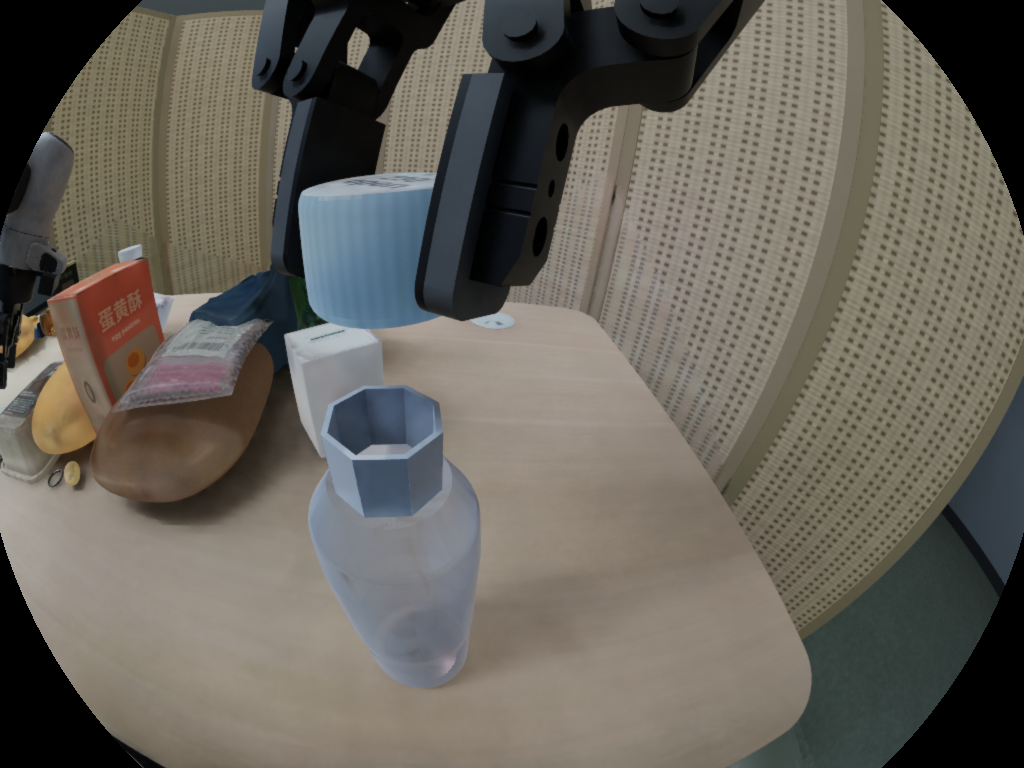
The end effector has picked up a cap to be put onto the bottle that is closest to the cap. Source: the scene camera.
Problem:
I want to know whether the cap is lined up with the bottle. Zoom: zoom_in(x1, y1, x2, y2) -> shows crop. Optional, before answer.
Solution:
zoom_in(120, 50, 600, 530)
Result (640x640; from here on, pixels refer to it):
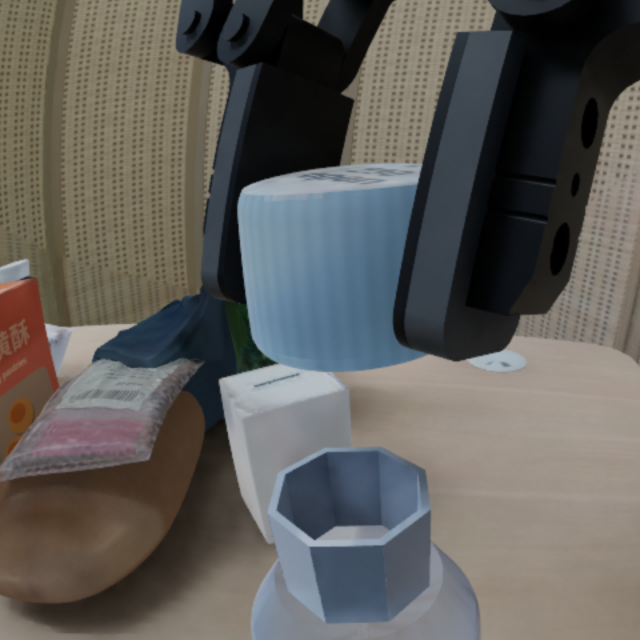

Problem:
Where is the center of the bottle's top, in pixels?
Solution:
(349,490)

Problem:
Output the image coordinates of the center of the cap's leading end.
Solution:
(361,319)

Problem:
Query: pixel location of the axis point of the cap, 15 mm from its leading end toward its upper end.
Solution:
(355,224)

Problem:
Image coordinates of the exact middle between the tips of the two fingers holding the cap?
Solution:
(350,273)

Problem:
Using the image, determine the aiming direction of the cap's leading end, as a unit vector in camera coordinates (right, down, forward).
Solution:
[-0.08, 0.78, 0.61]

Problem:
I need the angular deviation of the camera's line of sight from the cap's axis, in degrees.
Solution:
67 degrees

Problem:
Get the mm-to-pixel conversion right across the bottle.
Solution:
5.9

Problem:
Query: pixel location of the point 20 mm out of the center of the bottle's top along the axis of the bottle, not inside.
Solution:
(342,380)

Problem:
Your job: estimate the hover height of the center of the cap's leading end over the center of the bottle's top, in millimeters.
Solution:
27 mm

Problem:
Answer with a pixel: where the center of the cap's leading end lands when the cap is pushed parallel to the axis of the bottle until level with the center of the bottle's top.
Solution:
(364,464)

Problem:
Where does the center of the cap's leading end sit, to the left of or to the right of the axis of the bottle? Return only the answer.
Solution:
Right

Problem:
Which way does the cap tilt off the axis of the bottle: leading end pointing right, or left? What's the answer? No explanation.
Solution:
Right

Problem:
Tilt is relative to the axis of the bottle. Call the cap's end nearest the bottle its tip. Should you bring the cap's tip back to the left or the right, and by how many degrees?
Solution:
The left, 5°

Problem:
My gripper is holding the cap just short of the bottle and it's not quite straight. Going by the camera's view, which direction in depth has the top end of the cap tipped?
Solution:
Toward the camera

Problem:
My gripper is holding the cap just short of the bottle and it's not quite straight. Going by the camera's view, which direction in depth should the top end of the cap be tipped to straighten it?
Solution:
Away from the camera

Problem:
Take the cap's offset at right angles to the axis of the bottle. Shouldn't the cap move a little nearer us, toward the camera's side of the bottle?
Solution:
Yes
